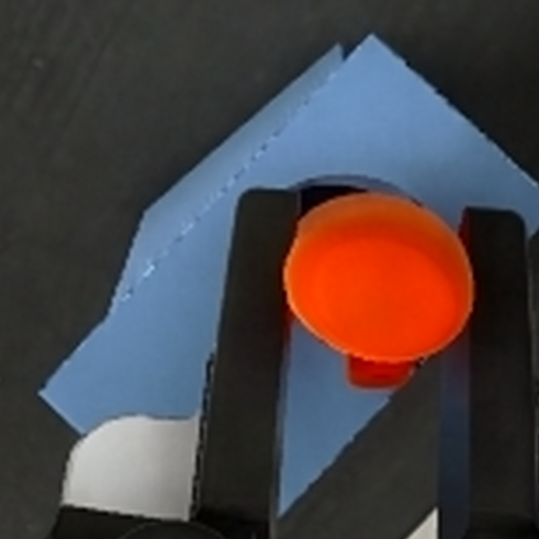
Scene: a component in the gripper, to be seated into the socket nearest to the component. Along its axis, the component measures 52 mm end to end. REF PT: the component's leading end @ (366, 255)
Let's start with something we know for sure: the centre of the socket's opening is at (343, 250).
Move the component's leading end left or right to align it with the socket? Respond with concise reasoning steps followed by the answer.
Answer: Leading end at (366, 255), socket at (343, 250)
Gap along the axis ≈ 1.3 mm
Pushed straight in, it lands at (365, 255)
Its miss has a component of 21.9 px right
Scale that way ≈ 6.78 px/mm
Offset = 21.9 / 6.78 = 3.2 mm
=> left
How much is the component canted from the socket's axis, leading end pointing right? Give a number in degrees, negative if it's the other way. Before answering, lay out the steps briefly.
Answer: Leading end at (366, 255)
50 mm back along its center line: (386, 303)
If it were straight, that would be at (432, 269)
The difference has a component of 46.2 px left
At about 11.15 px/mm, that's 46.2 / 11.15 = 4.1 mm
Its back end leans asin(4.1 / 50) = 5° that way, so its leading end points right
=> 5
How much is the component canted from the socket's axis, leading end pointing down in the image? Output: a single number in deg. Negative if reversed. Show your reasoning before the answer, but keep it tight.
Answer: Leading end at (366, 255)
50 mm back along its center line: (386, 303)
If it were straight, that would be at (432, 269)
The difference has a component of 33.7 px down in the image
At about 11.2 px/mm, that's 33.7 / 11.2 = 3.0 mm
Its back end leans asin(3.0 / 50) = 3° that way, so its leading end points up in the image
=> -3
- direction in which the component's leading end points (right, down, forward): [-0.08, 0.10, 0.99]
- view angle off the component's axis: 5°
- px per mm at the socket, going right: 6.8
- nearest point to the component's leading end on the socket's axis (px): (344, 250)
